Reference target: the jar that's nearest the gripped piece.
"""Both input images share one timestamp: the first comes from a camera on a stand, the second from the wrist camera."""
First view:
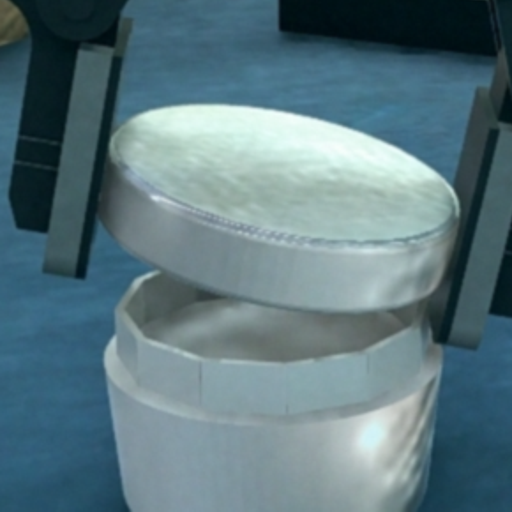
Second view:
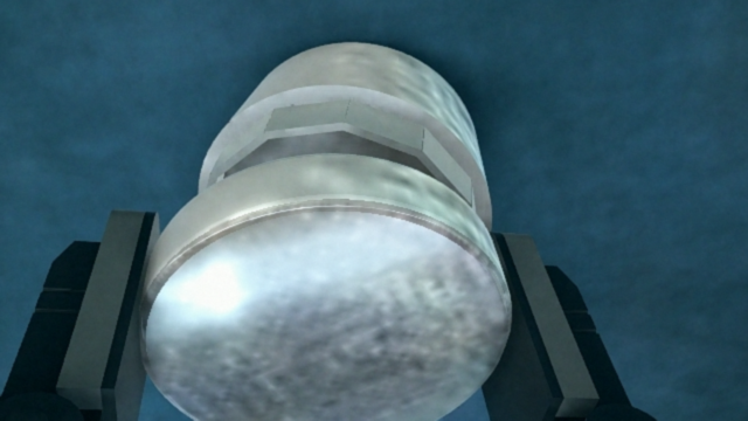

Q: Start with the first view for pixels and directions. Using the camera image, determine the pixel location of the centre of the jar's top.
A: (273, 302)
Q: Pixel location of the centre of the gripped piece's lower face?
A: (272, 236)
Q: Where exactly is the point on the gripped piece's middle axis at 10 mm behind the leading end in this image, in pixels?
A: (284, 178)
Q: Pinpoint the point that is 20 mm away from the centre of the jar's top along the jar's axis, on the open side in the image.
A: (272, 183)
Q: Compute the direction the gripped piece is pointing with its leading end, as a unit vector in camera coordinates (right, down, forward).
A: [-0.21, 0.92, 0.33]
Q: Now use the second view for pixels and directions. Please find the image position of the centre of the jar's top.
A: (336, 248)
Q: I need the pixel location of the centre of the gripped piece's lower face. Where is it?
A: (325, 292)
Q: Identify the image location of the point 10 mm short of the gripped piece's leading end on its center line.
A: (328, 339)
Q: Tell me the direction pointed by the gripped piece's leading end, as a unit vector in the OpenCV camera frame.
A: [-0.09, -0.63, 0.77]
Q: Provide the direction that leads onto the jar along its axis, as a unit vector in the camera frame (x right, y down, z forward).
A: [0.10, -0.58, 0.81]
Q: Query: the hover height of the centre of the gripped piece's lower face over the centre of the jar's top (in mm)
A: 11.3 mm
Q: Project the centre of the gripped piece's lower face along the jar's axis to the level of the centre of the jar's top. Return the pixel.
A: (336, 249)
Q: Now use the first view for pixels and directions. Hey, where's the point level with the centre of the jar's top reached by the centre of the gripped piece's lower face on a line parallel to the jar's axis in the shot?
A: (273, 302)
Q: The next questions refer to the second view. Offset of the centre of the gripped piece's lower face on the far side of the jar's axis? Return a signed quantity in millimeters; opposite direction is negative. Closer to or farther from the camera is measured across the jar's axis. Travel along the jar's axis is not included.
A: 0.2
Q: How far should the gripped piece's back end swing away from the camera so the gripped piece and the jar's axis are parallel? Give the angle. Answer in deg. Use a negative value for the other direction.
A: -1
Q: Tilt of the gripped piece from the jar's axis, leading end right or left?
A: left
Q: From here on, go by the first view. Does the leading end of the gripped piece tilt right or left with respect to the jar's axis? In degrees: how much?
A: left, 12 degrees
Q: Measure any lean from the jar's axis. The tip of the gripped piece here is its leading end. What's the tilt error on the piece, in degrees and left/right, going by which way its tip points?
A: 12° left
